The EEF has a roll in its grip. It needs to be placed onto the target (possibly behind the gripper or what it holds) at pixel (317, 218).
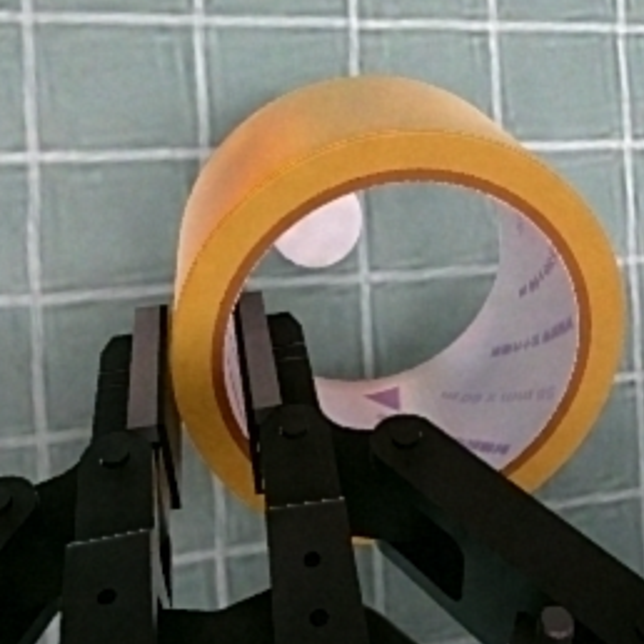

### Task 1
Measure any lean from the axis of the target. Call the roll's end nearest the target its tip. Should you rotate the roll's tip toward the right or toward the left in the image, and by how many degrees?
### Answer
Toward the left, 7°
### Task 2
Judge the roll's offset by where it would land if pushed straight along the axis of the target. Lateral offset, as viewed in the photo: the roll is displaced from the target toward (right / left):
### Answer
Right
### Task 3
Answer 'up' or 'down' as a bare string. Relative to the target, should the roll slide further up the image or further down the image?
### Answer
up
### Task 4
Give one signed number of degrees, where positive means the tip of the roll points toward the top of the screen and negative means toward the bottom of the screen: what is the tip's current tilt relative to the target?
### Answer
20
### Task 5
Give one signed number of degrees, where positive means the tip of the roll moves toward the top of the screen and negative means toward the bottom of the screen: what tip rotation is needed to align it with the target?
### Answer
-20
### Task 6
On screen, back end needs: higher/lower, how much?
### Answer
Higher, 20°
